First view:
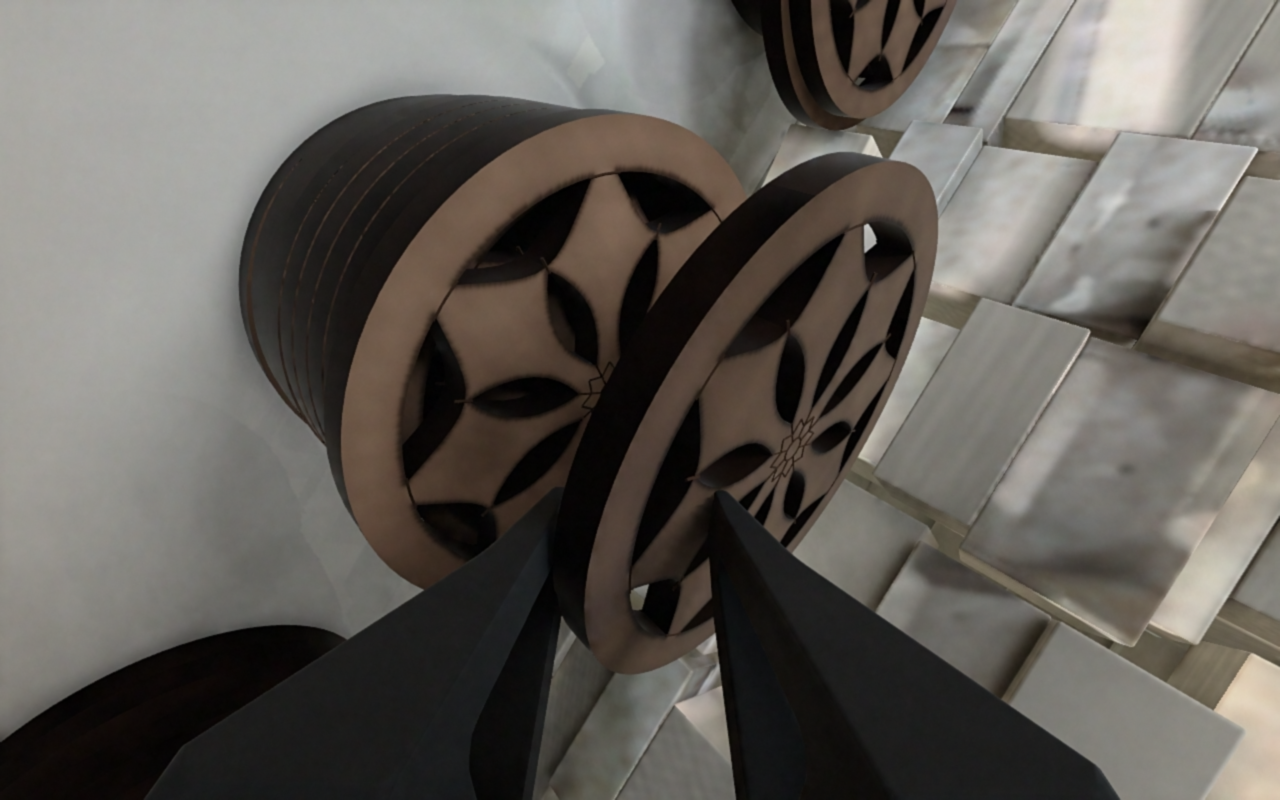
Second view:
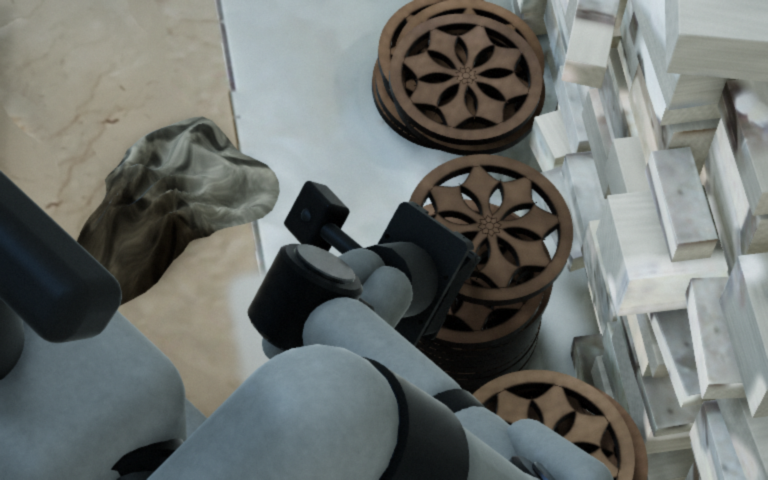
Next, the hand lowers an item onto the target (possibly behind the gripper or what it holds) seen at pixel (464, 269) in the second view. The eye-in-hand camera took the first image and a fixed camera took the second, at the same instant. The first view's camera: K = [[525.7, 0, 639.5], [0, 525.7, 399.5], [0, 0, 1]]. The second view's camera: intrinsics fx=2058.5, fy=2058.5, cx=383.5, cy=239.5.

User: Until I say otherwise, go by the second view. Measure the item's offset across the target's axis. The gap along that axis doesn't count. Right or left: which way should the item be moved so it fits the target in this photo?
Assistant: left

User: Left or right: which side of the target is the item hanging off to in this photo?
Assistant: right

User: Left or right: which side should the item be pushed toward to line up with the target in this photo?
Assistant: left

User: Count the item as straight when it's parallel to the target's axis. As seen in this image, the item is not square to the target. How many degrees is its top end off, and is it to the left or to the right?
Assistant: 2 degrees, to the right

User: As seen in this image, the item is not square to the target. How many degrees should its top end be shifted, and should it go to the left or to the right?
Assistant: 2 degrees, to the left

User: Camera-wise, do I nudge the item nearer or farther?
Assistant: nearer

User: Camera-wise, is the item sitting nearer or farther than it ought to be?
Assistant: farther
